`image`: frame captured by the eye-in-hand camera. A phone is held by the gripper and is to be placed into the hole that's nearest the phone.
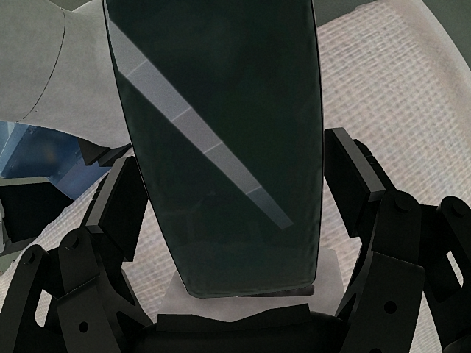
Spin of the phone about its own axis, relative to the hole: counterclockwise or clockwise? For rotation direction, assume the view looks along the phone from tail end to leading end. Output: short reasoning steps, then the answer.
Across its leading end, its midline runs from [195, 295] to [308, 283]
Matched to the hole, that would run from [197, 288] to [309, 290]
So it's rolled about 9° counterclockwise
So: counterclockwise

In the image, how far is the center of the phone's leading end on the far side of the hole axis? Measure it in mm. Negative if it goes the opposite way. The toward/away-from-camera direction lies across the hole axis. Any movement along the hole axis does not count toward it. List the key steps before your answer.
Leading end at [251, 291], hole at [251, 291]
Gap along the axis ≈ 3.6 mm
Pushed straight in, it lands at [252, 294]
Its miss has a component of 3.6 px closer to the camera
Scale that way ≈ 1.27 px/mm
Offset = 3.6 / 1.27 = 2.8 mm
So: -2.8

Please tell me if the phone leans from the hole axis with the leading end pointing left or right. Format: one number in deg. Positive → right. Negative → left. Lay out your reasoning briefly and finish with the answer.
Leading end at [251, 291]
50 mm back along its center line: [241, 228]
If it were straight, that would be at [239, 228]
The difference has a component of 1.6 px right
At about 2.15 px/mm, that's 1.6 / 2.15 = 0.7 mm
Its tail end leans asin(0.7 / 50) = 1° that way, so its leading end points left
So: -1

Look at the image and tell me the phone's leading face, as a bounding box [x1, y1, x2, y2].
[195, 279, 309, 299]

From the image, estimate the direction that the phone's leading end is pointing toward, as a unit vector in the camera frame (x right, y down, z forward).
[0.14, 0.89, 0.44]

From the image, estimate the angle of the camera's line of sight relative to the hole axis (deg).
37
